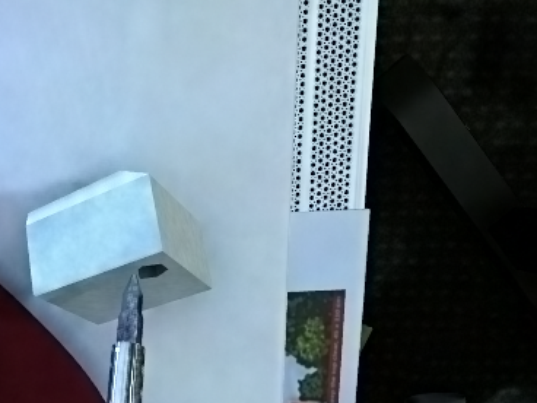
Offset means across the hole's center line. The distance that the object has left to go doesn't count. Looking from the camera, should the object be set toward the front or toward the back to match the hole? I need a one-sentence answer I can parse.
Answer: It should be set toward the back.
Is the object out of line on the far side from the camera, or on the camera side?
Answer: On the camera side, 5 mm.
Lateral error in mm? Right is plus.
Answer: -5 mm
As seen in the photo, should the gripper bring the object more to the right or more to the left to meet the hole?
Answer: It should bring it more to the right.
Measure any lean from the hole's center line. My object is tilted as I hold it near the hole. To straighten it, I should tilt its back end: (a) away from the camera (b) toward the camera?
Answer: a
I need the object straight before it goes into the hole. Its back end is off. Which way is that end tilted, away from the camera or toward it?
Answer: Toward the camera.
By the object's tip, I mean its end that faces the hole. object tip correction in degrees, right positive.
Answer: -12
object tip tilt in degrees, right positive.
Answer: 12
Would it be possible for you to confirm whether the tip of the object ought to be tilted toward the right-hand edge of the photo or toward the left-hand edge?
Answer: It ought to be tilted toward the left-hand edge.
